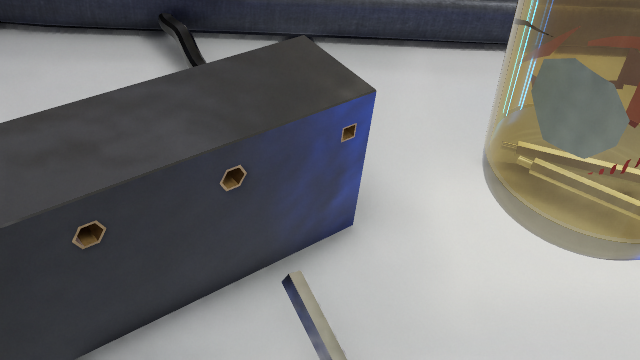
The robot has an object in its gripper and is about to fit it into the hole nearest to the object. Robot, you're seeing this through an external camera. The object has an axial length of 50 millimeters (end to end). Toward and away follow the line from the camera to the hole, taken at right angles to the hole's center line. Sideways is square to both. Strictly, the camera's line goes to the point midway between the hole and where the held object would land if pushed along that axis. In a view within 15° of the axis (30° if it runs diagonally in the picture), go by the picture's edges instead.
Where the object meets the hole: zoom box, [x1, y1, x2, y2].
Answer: [170, 60, 470, 360]
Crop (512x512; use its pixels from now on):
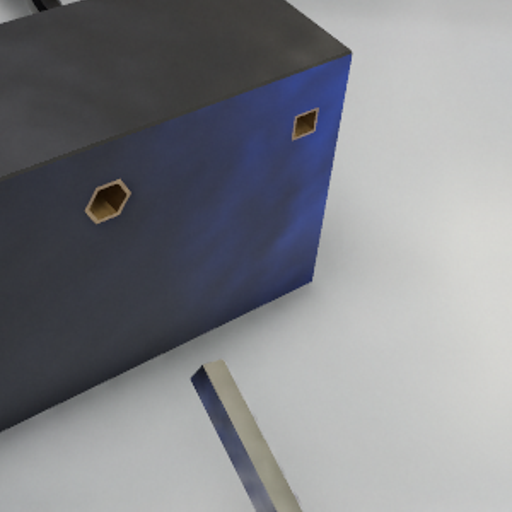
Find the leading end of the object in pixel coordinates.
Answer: x=209, y=371
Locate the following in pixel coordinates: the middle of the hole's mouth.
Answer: x=108, y=201
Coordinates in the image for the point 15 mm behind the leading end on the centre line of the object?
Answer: x=261, y=473
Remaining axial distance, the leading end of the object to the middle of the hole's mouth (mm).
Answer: 30.7 mm
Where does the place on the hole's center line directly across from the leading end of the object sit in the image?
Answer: x=239, y=341
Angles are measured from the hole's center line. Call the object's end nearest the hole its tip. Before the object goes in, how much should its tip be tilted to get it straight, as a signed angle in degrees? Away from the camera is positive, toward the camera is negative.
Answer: +1.8°
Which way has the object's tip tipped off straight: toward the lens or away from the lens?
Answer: Toward the lens, by 1.8°.
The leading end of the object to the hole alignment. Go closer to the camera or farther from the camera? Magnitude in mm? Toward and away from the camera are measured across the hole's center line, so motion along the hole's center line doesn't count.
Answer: Closer, 0.5 mm
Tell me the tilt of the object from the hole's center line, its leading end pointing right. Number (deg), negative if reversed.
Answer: 13.3
